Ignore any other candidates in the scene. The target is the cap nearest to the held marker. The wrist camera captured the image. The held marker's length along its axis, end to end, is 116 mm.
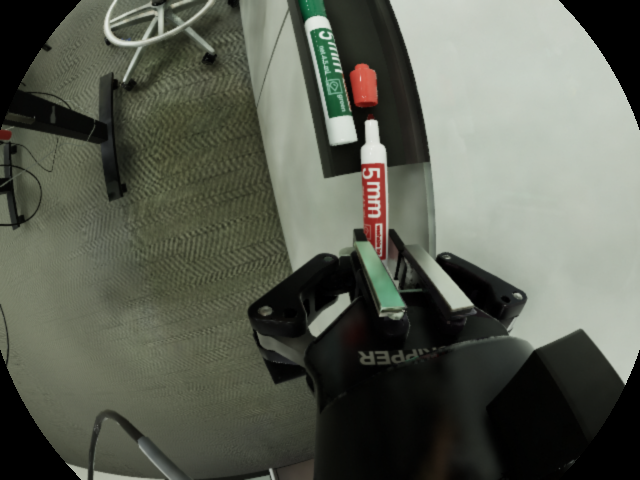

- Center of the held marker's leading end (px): (370, 114)
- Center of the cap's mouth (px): (366, 104)
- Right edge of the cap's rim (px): (376, 103)
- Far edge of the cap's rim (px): (366, 107)
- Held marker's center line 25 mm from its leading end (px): (373, 149)
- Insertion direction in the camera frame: [-0.08, -0.95, -0.29]
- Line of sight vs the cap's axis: 74 degrees
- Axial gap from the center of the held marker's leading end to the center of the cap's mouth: 7 mm
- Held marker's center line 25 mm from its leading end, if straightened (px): (373, 149)
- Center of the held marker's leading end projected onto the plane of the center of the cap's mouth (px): (369, 104)
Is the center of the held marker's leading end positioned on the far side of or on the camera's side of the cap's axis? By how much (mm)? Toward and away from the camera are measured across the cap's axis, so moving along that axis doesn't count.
Can't tell exactly from this view: somewhere between 5 mm to the camera's side and 7 mm to the far side. I'd look again from closer, or from another side.
